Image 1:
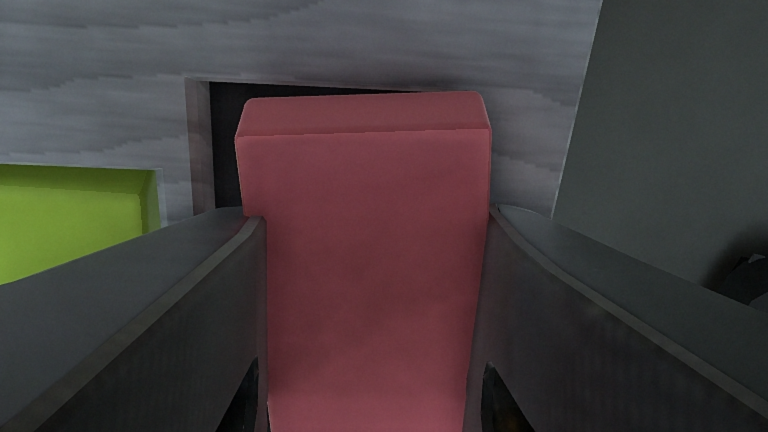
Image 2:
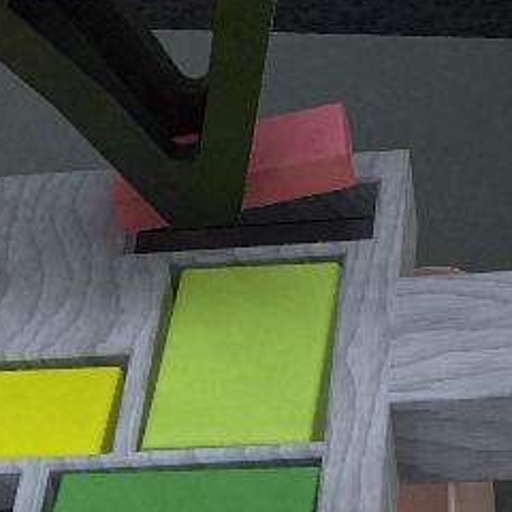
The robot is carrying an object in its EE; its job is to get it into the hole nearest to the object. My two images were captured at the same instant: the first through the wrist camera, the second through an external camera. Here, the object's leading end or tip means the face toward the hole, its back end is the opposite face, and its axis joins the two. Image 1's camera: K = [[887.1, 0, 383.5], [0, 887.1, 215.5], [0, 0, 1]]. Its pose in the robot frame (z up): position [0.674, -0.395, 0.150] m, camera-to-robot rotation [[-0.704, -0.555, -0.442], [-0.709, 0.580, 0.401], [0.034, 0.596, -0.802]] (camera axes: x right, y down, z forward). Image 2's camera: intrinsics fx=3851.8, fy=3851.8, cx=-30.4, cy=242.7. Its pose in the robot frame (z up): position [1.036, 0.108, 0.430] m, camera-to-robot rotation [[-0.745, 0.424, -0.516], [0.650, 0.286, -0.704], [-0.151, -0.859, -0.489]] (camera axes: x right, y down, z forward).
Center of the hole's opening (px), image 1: (318, 299)
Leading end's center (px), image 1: (372, 308)
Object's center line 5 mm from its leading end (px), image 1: (372, 342)
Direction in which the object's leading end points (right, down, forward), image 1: [-0.02, -0.51, 0.86]
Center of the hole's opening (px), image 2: (249, 215)
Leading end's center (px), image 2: (237, 185)
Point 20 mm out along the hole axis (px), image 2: (237, 118)
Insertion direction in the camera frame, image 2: [0.15, 0.86, 0.49]
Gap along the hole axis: 4 mm
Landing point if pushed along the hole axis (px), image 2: (240, 202)
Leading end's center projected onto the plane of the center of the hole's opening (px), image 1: (371, 283)
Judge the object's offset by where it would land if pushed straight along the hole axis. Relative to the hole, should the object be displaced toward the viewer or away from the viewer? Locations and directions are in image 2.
Toward the viewer
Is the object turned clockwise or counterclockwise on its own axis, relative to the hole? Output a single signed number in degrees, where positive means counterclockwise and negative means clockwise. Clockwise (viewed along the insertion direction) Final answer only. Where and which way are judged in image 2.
6
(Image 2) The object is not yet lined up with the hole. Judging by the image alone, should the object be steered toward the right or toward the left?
Toward the right
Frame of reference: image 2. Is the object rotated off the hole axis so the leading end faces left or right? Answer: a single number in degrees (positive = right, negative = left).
6
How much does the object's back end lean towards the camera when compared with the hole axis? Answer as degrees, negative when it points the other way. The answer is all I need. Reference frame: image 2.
1
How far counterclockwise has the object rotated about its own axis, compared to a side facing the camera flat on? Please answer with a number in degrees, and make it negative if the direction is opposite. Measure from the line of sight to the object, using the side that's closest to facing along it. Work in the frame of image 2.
-6
